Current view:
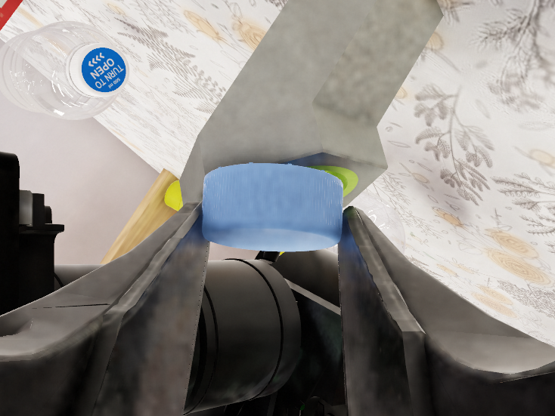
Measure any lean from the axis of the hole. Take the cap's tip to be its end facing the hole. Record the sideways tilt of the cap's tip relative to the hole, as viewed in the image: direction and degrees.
Right, 14°
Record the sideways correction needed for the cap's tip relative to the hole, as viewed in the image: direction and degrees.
Left, 14°
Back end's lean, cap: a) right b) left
b
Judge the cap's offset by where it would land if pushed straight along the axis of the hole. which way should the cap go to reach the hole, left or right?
right
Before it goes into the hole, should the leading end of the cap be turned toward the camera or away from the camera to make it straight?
away
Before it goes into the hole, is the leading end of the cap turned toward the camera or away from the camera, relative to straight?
toward
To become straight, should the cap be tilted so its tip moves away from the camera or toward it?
It should be tilted so its tip moves away from the camera.
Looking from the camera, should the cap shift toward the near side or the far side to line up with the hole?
Far side
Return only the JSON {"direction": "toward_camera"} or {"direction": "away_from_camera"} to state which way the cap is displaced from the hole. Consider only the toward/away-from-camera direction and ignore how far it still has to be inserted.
{"direction": "toward_camera"}
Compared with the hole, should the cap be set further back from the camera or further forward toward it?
Further back
